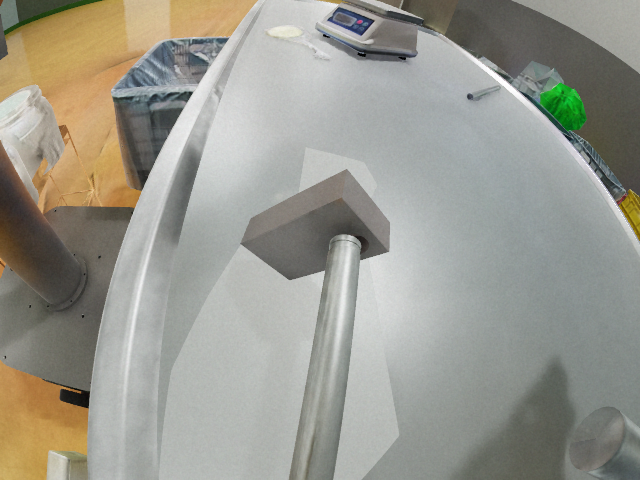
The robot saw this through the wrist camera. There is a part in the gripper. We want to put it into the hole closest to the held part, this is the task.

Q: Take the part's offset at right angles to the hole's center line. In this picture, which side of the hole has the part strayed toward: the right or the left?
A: It has strayed toward the left.

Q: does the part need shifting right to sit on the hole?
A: yes

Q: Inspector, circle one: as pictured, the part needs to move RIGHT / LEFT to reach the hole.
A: Right

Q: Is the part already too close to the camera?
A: Yes

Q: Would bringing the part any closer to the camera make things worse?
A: Yes

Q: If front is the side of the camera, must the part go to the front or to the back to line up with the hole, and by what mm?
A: To the back, 9.7 mm.
